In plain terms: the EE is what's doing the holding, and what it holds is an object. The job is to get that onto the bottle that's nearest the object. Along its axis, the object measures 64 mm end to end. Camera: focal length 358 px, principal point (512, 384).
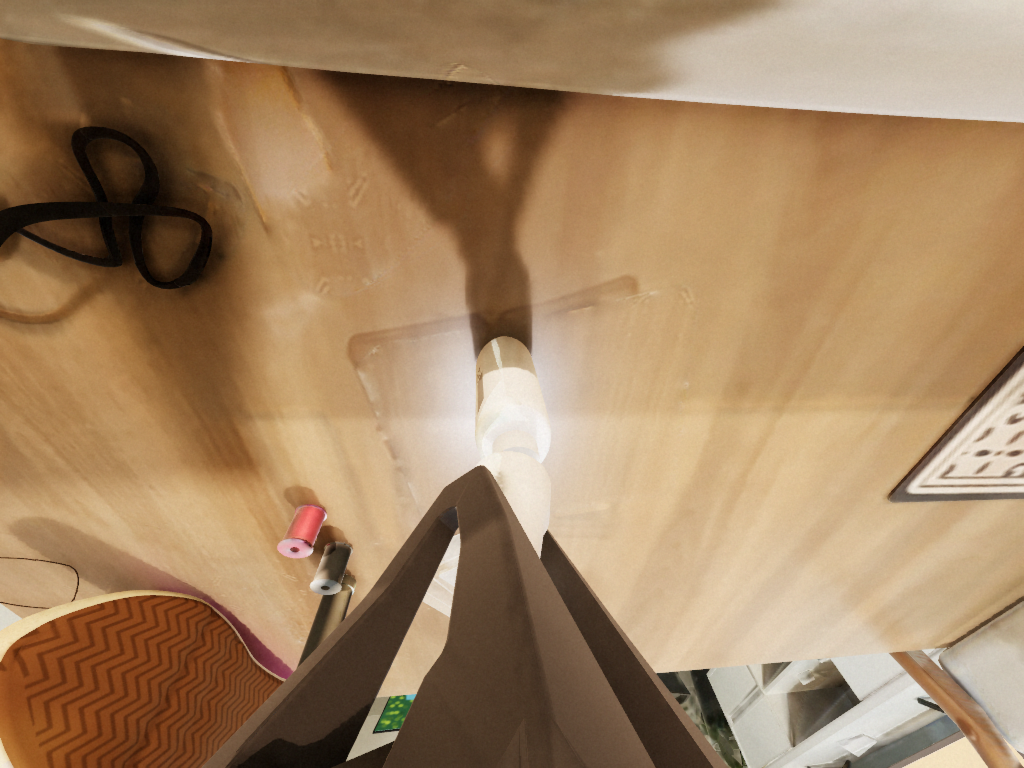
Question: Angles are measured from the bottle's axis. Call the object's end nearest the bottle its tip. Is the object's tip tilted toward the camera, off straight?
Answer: No.
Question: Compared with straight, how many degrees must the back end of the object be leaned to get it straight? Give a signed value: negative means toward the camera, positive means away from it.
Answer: +5°
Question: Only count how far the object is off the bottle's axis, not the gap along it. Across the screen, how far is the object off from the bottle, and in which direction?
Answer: 2.3 mm to the left
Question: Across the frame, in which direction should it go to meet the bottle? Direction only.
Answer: right
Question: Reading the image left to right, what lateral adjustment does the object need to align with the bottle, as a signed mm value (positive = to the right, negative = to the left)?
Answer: +2.3 mm
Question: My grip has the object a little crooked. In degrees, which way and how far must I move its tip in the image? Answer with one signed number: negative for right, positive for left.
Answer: 10°
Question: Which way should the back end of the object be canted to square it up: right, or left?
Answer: It should be canted right.
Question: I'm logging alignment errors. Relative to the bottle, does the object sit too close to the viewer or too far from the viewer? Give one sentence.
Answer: It sits too close to the viewer.
